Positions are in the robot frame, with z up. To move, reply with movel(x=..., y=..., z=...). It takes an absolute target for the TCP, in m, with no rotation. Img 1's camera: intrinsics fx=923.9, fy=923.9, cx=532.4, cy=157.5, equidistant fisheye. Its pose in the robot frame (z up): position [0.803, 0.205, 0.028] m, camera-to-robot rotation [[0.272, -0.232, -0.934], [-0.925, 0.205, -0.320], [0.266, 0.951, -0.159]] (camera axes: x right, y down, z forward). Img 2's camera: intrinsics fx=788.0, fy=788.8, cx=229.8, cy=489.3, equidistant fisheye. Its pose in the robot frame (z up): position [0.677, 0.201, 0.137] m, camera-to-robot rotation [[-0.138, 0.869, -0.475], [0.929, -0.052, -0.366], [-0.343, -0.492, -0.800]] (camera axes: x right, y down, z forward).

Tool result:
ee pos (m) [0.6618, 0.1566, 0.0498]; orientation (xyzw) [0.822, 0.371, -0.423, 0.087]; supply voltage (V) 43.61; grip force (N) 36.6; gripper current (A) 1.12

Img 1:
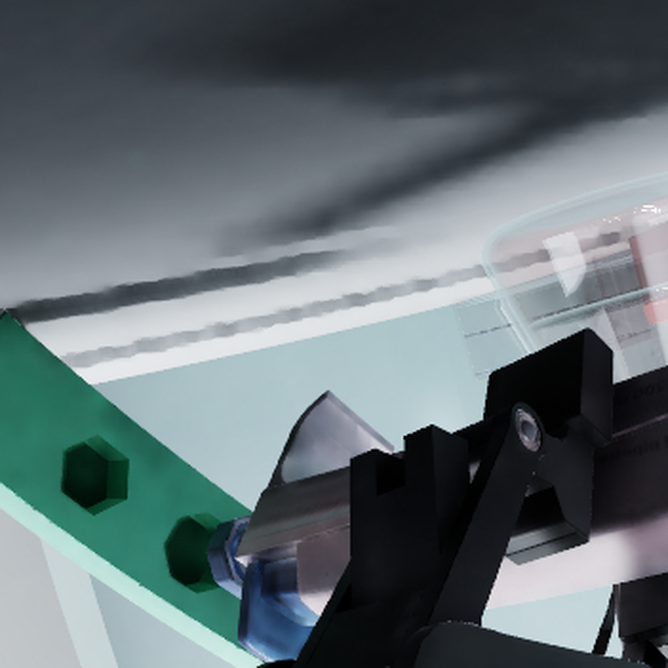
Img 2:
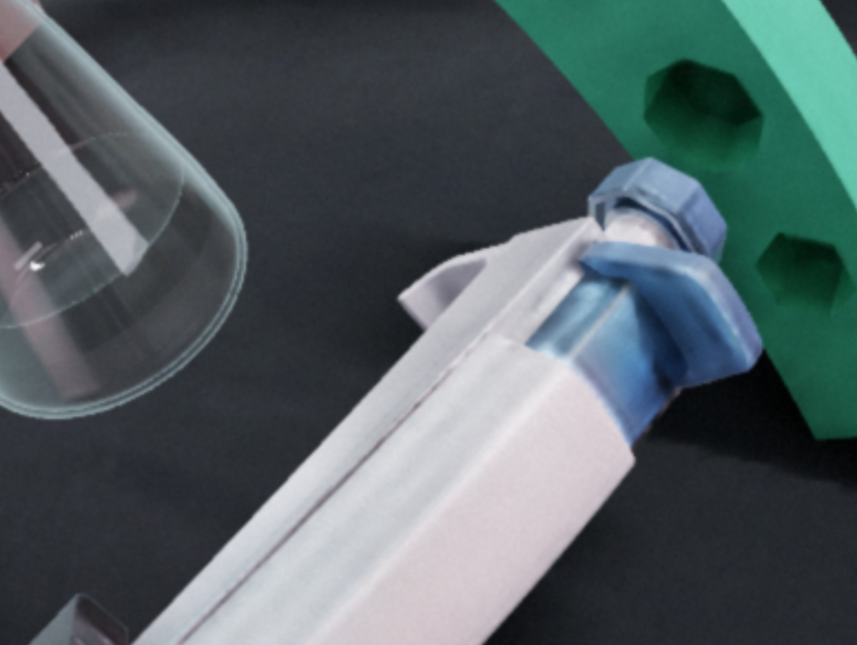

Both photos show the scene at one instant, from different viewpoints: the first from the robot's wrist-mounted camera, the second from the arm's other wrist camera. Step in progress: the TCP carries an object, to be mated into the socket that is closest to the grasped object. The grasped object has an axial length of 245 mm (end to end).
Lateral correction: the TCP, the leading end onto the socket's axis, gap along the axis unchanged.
movel(x=0.6609, y=0.1550, z=0.0501)
